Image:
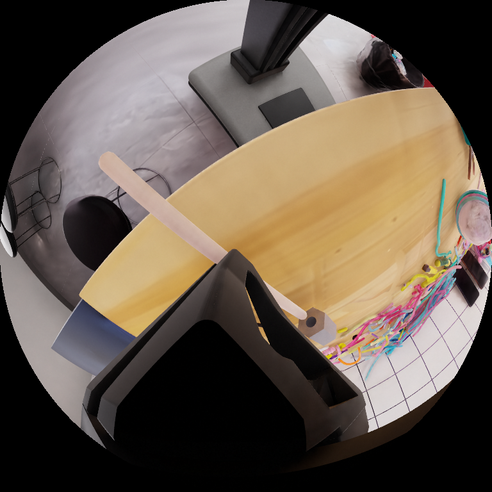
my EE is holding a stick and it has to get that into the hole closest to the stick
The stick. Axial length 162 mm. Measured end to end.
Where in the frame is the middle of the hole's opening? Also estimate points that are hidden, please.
(311, 321)
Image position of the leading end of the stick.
(304, 316)
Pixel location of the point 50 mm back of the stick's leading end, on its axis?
(273, 294)
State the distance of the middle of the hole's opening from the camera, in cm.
14.8 cm
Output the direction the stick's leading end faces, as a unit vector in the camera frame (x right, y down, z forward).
[0.63, 0.57, 0.53]
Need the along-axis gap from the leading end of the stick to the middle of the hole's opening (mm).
3.9 mm
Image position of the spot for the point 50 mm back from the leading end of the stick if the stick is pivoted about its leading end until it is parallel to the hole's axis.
(271, 290)
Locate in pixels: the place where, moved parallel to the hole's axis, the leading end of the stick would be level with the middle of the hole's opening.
(305, 317)
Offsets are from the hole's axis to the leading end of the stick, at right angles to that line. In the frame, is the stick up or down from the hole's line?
It's up from the line in the frame.
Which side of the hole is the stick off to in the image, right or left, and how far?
Left, 3.6 mm
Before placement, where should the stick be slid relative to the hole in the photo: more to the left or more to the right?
It should be slid more to the right.
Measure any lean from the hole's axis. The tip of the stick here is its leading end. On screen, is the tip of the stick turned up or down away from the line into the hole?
up
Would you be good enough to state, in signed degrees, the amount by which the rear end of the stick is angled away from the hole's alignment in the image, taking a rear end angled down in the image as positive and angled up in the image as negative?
+4°
